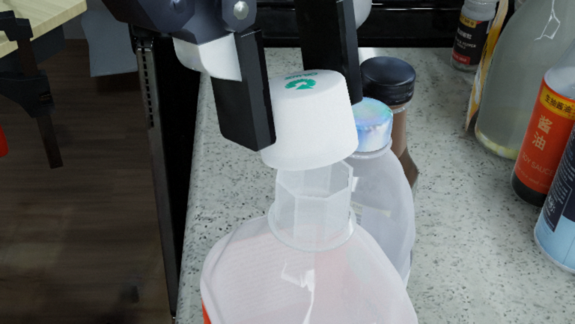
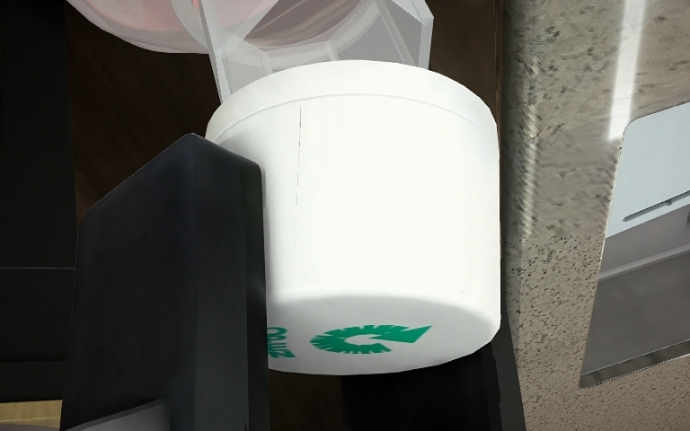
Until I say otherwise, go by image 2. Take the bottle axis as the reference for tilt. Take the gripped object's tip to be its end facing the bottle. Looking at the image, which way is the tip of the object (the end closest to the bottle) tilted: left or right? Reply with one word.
right

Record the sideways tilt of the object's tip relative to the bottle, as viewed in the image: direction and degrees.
Right, 17°

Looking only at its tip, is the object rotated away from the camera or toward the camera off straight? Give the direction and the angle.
Toward the camera, 10°

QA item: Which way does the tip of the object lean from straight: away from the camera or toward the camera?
The tip leans 10° toward the camera.

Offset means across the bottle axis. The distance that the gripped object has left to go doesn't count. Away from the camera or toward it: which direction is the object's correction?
Toward the camera.

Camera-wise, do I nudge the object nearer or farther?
nearer
